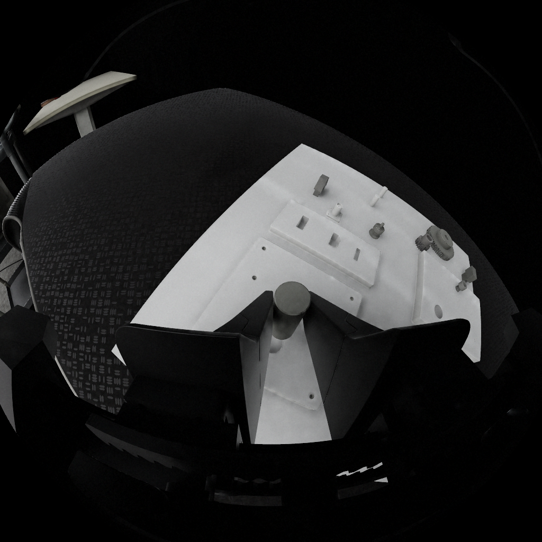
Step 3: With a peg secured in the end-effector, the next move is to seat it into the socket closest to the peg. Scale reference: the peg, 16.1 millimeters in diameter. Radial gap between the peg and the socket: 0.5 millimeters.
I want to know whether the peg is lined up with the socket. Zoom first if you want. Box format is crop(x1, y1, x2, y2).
crop(240, 280, 340, 380)
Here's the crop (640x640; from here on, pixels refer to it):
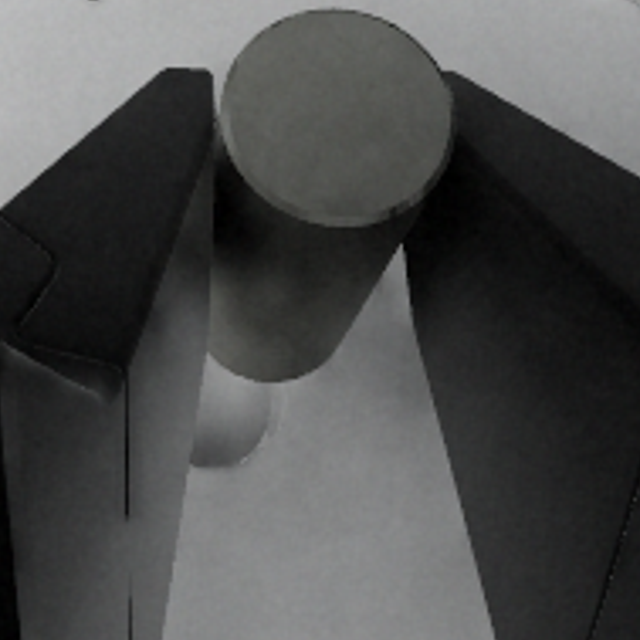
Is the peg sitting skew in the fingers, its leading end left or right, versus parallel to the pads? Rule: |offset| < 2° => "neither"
neither
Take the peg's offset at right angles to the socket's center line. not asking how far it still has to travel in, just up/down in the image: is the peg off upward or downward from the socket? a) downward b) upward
b
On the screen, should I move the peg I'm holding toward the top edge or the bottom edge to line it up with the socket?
bottom
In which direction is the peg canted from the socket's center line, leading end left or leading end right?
Right
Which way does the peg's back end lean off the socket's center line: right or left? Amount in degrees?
Left, 7°
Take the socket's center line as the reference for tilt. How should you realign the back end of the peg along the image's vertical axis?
Tilt it down
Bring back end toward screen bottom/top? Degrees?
Toward screen bottom, 3°
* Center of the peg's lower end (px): (269, 306)
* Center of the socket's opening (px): (211, 394)
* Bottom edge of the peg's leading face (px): (271, 383)
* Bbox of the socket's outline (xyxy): [136, 321, 284, 467]
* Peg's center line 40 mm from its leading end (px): (322, 162)
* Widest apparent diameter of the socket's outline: 150 px
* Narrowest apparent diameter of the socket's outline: 144 px
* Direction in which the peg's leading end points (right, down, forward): [-0.05, 0.51, 0.86]
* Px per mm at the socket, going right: 8.6
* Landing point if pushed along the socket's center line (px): (228, 344)
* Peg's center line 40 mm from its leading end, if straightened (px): (391, 191)
